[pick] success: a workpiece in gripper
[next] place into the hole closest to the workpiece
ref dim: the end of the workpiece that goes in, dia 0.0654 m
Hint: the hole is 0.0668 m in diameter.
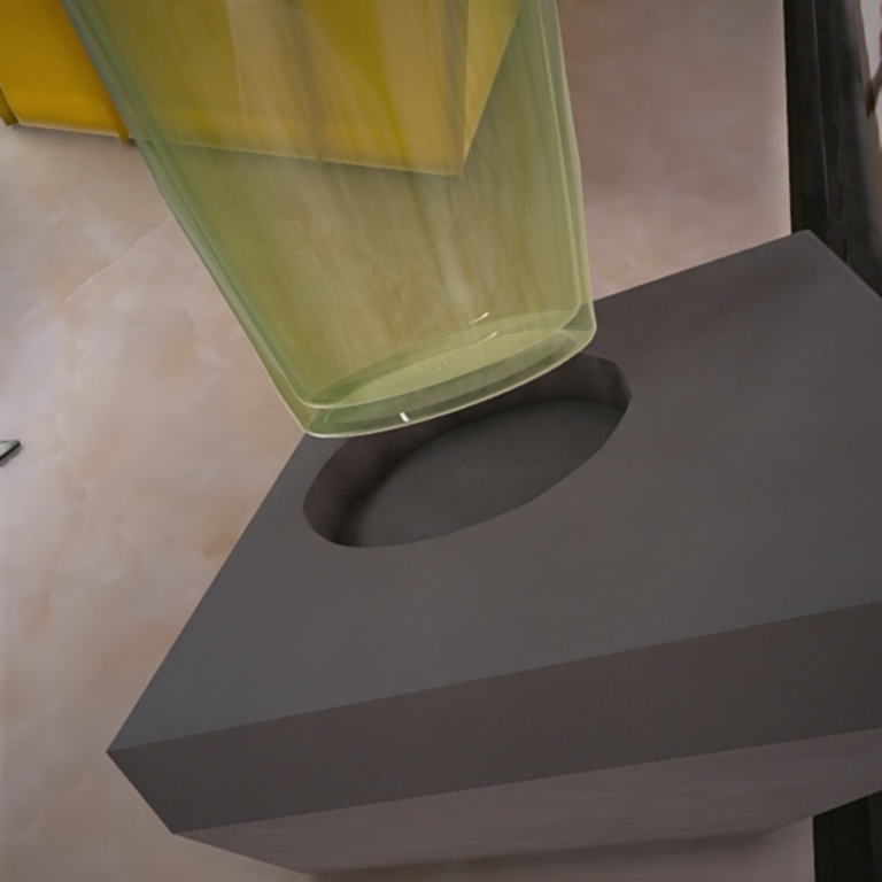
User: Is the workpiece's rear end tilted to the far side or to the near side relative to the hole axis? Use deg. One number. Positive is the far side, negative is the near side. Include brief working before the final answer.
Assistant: If it were straight, the workpiece would be seen about 70° from end-on
It's seen about 79° from end-on
Its rear end leans 79 - 70 = 9° to the far side, so its leading end points to the near side
Answer: 9
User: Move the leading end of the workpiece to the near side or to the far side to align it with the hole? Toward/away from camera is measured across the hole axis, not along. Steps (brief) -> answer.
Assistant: Leading end at (448, 379), hole at (460, 437)
Gap along the axis ≈ 8.1 mm
Pushed straight in, it lands at (462, 413)
Its miss has a component of 21.2 px to the far side
Scale that way ≈ 1.95 px/mm
Offset = 21.2 / 1.95 = 10.9 mm
Answer: near side
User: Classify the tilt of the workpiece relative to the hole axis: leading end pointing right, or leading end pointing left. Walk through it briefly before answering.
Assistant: Leading end at (448, 379)
50 mm back along its center line: (363, 130)
If it were straight, that would be at (341, 136)
The difference has a component of 23.6 px right
At about 5.49 px/mm, that's 23.6 / 5.49 = 4.3 mm
Its rear end leans asin(4.3 / 50) = 5° that way, so its leading end points left
Answer: left
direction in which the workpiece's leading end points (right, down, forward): [0.32, 0.91, 0.25]
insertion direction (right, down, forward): [0.38, 0.83, 0.40]
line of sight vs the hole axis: 66°
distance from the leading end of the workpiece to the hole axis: 11.1 mm
